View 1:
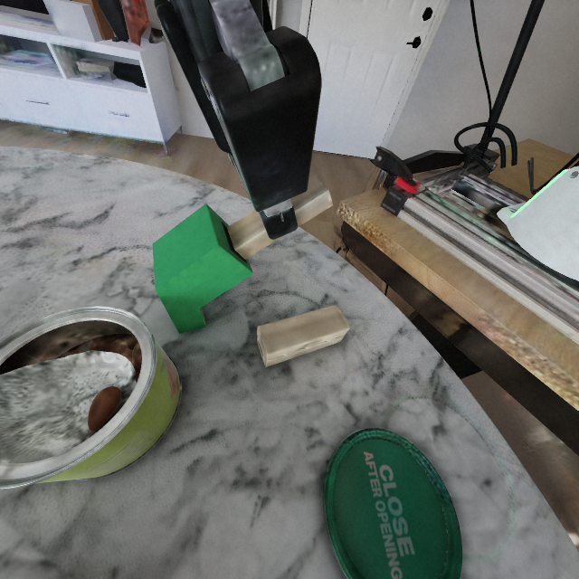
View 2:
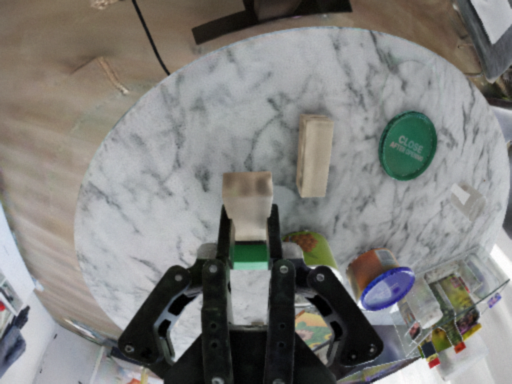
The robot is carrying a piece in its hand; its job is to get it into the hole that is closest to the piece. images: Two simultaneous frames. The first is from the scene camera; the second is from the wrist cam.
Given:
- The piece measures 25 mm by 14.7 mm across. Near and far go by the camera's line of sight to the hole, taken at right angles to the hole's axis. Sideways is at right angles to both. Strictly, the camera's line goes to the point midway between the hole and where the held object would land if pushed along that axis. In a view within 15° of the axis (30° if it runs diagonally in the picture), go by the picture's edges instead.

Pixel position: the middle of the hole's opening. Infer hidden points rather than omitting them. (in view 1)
x=234, y=242
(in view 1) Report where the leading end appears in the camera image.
x=235, y=243
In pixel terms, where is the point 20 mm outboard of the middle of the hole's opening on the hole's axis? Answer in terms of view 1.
x=255, y=227
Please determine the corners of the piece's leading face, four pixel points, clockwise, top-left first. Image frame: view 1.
x=226, y=227, x=237, y=238, x=245, y=260, x=234, y=249
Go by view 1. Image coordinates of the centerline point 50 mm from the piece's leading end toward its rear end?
x=292, y=207
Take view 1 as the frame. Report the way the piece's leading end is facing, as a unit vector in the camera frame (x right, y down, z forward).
[-0.86, 0.50, 0.14]
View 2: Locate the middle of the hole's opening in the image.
x=247, y=232
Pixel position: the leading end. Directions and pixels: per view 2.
x=250, y=232
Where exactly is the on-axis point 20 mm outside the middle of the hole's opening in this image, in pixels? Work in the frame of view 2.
x=246, y=224
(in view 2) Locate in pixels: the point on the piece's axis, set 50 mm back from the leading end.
x=248, y=205
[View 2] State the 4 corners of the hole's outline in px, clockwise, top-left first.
x=230, y=222, x=264, y=221, x=265, y=242, x=230, y=243
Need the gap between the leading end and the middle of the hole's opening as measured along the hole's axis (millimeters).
1 mm
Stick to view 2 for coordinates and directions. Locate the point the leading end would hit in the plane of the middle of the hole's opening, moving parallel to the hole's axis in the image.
x=250, y=232
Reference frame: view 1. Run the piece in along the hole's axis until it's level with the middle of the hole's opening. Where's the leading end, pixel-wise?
x=234, y=244
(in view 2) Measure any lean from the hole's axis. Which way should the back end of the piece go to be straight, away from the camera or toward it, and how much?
Toward the camera, 3 degrees.
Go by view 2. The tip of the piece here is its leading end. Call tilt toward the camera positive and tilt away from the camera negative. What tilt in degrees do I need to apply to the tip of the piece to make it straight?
-3°
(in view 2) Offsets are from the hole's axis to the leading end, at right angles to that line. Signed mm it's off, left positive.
-2 mm
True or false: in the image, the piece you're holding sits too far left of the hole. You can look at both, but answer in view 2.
False
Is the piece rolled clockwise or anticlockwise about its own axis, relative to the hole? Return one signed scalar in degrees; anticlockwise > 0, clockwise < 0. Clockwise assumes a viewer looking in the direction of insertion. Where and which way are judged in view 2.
1
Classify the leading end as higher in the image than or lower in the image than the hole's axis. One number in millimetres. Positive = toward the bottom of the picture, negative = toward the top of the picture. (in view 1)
1
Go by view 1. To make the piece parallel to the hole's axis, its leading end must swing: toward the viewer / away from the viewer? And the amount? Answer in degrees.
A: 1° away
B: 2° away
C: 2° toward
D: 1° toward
B
